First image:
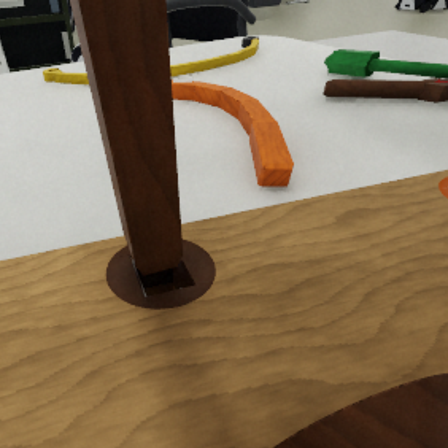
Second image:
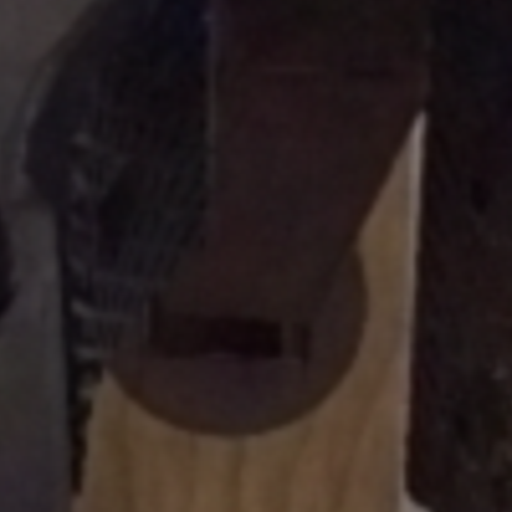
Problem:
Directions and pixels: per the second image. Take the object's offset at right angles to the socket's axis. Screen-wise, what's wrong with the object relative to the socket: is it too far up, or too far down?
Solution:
It's too far up on the screen.
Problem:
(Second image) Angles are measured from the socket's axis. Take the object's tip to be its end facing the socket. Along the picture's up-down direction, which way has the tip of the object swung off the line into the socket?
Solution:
Downward
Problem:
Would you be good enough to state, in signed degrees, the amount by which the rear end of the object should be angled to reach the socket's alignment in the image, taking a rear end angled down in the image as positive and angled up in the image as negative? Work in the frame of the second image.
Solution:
+4°
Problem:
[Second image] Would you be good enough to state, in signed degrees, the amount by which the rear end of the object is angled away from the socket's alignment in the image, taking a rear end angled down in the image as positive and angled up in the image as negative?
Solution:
-4°
